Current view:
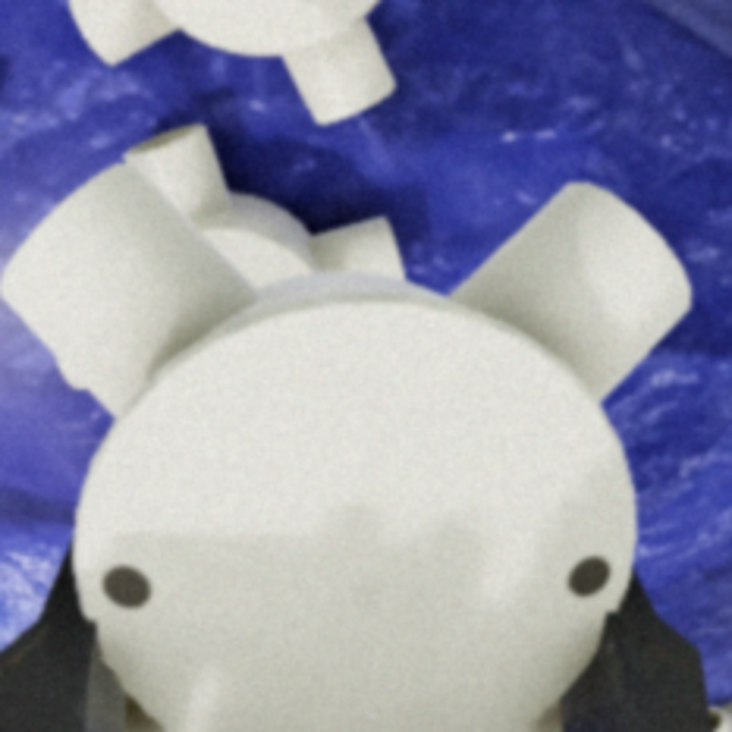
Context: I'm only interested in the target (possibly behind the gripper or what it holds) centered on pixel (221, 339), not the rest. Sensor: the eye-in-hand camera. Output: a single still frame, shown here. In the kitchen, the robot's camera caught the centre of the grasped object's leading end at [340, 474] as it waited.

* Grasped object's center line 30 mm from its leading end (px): [361, 566]
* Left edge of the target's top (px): [104, 338]
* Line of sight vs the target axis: 28 degrees
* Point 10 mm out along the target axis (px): [219, 357]
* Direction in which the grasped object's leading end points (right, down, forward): [-0.10, -0.16, 0.98]
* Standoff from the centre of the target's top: 85 mm
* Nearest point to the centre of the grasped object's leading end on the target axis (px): [199, 567]
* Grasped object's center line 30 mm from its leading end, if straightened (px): [364, 621]
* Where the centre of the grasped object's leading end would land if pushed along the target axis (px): [309, 268]
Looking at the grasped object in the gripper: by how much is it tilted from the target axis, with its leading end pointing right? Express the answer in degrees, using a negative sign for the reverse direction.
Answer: +2
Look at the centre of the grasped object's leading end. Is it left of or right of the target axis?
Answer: Right
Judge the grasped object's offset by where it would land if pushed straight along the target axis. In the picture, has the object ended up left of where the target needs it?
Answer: No
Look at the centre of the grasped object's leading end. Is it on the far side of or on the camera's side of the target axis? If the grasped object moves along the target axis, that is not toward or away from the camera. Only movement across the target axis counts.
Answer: Camera's side
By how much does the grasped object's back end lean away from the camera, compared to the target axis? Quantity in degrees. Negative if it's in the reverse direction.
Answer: -18
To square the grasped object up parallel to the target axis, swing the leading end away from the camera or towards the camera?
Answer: Towards
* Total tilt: 18 degrees
